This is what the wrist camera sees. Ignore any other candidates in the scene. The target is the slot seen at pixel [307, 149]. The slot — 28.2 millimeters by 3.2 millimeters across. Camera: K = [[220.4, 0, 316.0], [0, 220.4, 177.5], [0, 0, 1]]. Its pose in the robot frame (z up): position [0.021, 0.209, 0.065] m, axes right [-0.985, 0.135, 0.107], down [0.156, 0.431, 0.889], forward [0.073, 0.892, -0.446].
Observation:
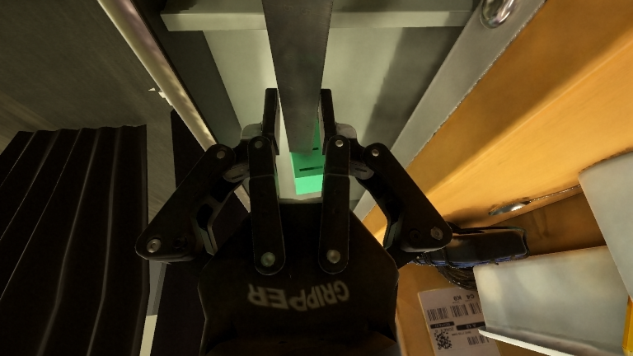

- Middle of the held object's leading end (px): x=300, y=153
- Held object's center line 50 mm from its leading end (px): x=300, y=137
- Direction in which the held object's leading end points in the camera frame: [-0.06, 0.20, 0.98]
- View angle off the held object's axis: 17.6 degrees
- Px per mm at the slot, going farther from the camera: 0.7
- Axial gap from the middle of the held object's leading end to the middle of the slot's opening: 11.1 mm
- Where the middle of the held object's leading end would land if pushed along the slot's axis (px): x=300, y=158

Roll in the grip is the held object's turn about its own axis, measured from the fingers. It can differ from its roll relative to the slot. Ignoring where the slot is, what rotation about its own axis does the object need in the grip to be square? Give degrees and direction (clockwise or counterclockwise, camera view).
12.4° counterclockwise

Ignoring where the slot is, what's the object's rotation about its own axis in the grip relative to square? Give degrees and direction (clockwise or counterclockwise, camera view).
12.4° clockwise

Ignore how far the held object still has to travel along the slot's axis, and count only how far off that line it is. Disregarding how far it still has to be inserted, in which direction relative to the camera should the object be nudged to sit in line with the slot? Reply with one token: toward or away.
away

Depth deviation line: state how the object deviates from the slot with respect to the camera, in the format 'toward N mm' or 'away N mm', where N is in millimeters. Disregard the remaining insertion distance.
toward 13.2 mm

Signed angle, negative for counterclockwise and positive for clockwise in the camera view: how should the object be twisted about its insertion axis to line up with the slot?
-20.4°

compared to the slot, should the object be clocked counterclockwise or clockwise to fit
counterclockwise

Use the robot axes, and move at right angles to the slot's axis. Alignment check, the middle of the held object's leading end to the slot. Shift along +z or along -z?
-z

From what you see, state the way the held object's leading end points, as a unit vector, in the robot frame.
[0.16, 0.95, -0.27]

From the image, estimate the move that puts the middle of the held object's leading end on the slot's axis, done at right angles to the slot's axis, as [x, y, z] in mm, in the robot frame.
[-9.0, 1.7, -12.5]

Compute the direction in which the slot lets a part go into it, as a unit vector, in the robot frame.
[0.19, 0.98, 0.00]

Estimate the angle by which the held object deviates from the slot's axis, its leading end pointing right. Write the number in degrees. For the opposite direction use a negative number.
-0.3

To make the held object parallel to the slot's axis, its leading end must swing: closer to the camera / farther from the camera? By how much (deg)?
Closer, 15.6 degrees

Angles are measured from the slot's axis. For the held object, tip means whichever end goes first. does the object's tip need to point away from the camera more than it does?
no
